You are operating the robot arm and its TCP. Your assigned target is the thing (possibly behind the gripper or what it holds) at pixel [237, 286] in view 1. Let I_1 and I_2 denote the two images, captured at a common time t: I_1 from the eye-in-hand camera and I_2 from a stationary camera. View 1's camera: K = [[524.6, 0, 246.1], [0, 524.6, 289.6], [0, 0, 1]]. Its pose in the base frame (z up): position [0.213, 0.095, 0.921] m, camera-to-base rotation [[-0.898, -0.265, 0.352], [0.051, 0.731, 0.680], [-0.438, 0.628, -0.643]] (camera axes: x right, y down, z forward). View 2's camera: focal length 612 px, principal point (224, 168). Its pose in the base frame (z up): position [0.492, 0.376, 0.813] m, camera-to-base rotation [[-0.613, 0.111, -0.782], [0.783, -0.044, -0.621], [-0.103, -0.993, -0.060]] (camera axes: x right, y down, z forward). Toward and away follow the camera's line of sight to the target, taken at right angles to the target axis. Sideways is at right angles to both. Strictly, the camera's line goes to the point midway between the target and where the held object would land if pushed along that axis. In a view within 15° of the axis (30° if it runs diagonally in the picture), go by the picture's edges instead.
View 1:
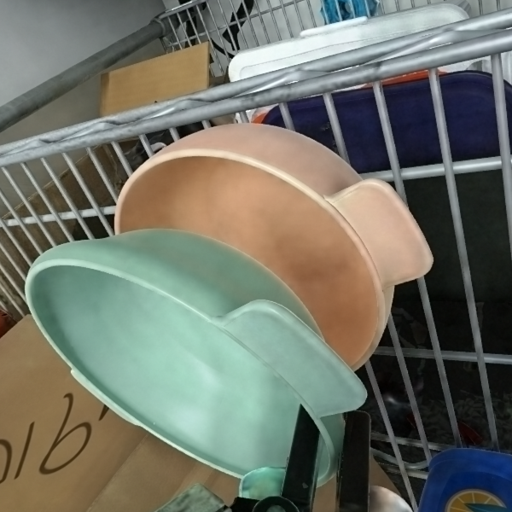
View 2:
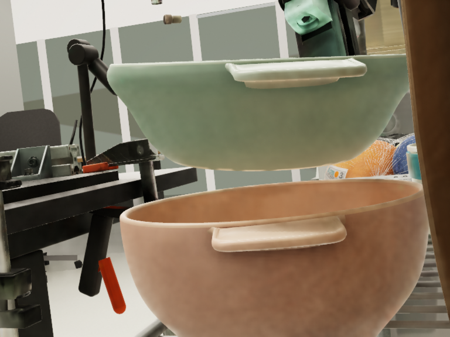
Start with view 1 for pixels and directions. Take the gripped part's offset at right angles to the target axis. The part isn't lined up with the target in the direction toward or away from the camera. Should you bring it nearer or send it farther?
Farther
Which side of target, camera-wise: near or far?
Near.
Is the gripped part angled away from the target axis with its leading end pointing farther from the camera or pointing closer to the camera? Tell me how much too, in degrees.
Closer, 8°
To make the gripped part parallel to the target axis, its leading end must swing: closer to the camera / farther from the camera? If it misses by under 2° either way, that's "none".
Farther
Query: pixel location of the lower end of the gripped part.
(225, 309)
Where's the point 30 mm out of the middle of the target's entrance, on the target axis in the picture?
(201, 337)
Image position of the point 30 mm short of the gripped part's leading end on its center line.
(182, 372)
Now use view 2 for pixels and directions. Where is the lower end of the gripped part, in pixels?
(263, 154)
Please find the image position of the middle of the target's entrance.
(270, 197)
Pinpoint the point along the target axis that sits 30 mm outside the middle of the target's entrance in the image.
(263, 122)
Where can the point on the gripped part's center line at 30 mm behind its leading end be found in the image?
(261, 79)
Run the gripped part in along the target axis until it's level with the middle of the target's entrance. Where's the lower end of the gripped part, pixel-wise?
(267, 196)
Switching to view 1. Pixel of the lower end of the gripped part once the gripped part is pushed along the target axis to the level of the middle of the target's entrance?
(245, 281)
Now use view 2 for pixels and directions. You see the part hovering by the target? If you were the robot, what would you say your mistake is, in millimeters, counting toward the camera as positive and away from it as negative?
-6 mm
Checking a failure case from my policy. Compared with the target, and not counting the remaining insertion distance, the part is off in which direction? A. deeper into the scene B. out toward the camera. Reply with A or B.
A
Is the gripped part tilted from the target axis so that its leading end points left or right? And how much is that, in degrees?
Left, 4°
